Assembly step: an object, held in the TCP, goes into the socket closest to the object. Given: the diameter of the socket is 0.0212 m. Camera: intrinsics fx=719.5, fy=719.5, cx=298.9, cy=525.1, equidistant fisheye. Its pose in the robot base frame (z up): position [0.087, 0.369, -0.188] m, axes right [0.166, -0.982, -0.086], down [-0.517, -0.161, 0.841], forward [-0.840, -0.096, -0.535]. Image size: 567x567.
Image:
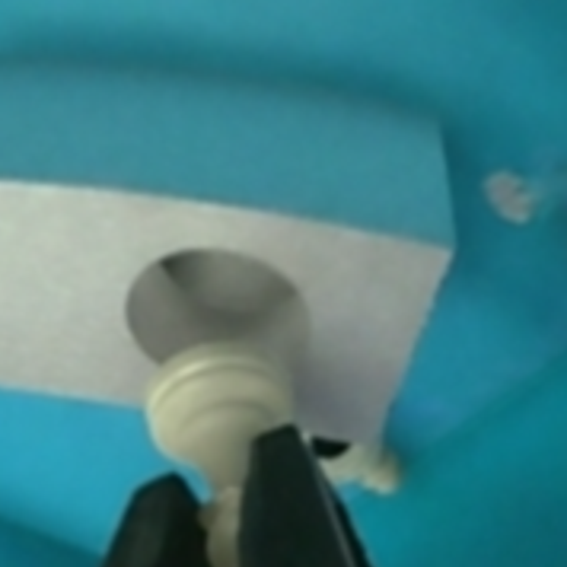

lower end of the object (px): (217, 391)
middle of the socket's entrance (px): (217, 323)
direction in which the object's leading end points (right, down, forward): [-0.22, -0.84, 0.50]
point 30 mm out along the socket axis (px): (164, 555)
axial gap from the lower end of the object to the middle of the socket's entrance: 6 mm
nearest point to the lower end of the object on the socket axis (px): (208, 358)
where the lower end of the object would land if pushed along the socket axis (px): (224, 357)

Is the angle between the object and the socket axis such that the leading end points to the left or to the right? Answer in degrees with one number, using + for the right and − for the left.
-18

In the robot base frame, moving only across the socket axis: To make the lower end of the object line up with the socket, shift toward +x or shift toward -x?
+x

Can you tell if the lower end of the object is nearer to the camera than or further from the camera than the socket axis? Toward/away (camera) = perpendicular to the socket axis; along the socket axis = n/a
further

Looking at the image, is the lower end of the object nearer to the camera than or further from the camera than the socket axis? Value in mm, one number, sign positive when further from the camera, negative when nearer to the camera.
5

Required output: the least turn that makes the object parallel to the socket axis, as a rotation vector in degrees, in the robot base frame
[-18, -1, 0]

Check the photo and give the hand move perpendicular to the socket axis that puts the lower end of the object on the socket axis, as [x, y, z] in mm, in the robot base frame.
[5.1, 1.3, 0.0]

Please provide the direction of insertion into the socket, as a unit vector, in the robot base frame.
[0.00, 0.00, -1.00]
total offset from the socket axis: 5 mm
